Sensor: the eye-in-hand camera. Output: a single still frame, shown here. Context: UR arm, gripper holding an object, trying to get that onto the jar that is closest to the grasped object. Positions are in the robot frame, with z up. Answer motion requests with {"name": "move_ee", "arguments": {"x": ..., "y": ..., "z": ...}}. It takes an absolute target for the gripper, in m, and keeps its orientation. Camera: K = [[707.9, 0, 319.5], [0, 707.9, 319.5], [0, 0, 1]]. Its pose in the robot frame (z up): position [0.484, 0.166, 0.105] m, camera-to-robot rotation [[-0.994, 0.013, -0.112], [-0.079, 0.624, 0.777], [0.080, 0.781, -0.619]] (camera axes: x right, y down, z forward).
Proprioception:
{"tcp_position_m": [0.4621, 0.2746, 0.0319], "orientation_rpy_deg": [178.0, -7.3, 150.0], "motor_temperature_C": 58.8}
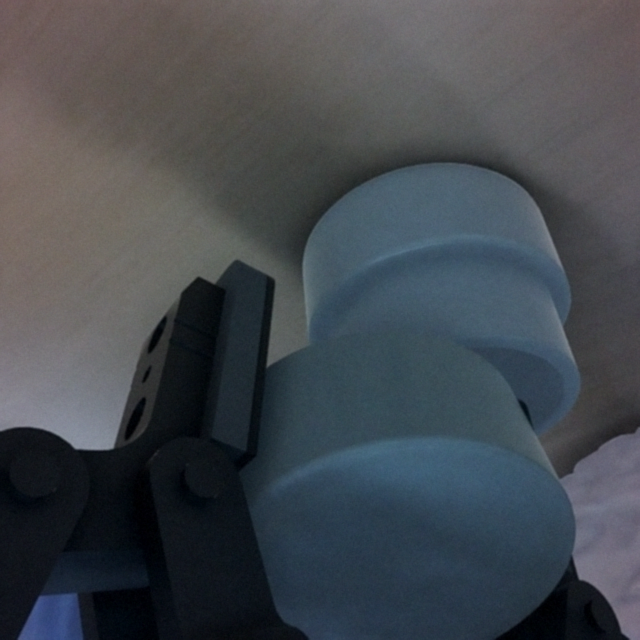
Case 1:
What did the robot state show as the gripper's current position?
[0.4621, 0.2746, 0.0319]
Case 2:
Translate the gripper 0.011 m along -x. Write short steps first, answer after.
Now at [0.4621, 0.2746, 0.0319]
Move by [-0.0110, 0.0000, 0.0000]
x: 0.4621 - 0.0110 = 0.4511
y: 0.2746 + 0.0000 = 0.2746
z: 0.0319 + 0.0000 = 0.0319
=> {"name": "move_ee", "arguments": {"x": 0.4511, "y": 0.2746, "z": 0.0319}}
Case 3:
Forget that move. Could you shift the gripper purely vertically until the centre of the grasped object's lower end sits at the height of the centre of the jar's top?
{"name": "move_ee", "arguments": {"x": 0.4621, "y": 0.2746, "z": 0.0221}}
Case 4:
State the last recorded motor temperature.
58.8 C
